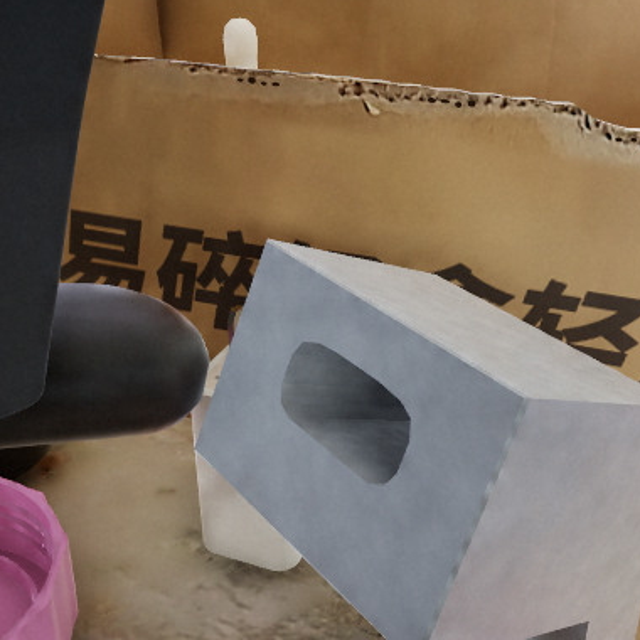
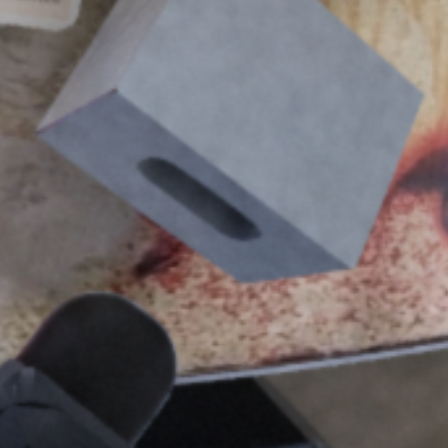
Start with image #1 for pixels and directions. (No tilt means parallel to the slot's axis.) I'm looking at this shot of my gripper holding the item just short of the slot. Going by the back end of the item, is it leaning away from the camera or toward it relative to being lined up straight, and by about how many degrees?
Away from the camera, 8°

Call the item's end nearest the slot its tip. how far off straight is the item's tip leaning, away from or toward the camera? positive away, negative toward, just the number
-8°

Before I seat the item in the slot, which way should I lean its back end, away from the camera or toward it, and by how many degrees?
Toward the camera, by 8 degrees.

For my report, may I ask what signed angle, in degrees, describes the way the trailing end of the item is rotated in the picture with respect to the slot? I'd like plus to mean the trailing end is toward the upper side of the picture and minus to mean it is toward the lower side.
-6°

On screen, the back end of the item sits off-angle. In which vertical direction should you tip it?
Up

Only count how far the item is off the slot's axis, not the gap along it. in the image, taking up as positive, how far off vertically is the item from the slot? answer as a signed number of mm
+7.0 mm

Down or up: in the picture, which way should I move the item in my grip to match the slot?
down
